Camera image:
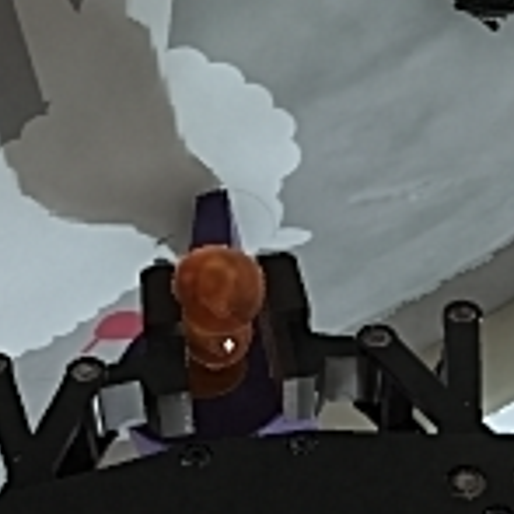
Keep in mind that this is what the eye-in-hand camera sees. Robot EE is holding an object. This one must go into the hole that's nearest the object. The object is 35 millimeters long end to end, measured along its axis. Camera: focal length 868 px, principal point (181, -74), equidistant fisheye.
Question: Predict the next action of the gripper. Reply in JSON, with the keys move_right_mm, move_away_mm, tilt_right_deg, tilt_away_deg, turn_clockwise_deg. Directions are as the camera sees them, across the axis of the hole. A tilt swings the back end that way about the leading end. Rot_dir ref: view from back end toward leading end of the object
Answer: {"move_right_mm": -2.1, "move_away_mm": 2.2, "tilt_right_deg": -10, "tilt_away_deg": 8, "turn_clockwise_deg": 0}
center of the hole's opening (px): (207, 369)
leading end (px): (215, 362)
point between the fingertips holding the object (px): (220, 295)
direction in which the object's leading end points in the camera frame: [0.01, 0.88, 0.47]
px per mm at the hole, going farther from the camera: 3.4
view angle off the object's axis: 33°
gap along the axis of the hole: 4 mm
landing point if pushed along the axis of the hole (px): (219, 373)
